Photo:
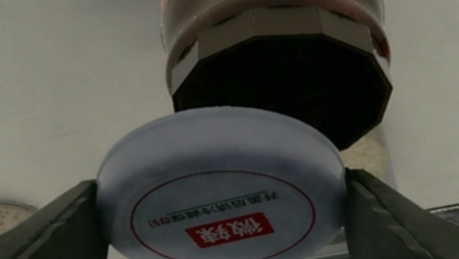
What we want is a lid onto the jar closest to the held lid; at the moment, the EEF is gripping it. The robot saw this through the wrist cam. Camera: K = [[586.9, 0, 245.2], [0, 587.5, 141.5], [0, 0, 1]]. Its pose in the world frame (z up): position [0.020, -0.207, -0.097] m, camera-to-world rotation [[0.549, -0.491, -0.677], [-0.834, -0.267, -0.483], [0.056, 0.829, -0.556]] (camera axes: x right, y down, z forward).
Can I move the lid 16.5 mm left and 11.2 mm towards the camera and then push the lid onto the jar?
No. That move goes the wrong way. Tilt the lid's back end 4° away from the camera, pivoting on its leading end. Shift the lid 16.5 mm right and 11.2 mm towards the camera. Then push it straight on.
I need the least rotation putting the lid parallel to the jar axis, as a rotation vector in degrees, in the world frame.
[2, -3, 0]
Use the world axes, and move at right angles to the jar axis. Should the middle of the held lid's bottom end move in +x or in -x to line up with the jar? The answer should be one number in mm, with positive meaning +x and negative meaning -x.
18.8
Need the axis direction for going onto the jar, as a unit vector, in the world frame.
[0.00, 0.00, -1.00]
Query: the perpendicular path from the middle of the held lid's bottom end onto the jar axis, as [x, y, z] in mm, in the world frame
[18.8, -6.7, 0.0]
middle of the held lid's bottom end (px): (222, 187)
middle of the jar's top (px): (281, 110)
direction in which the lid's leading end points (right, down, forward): [-0.05, -0.79, 0.62]
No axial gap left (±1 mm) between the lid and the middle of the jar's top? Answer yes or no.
no
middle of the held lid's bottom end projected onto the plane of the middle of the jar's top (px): (220, 139)
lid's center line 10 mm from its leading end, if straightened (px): (223, 222)
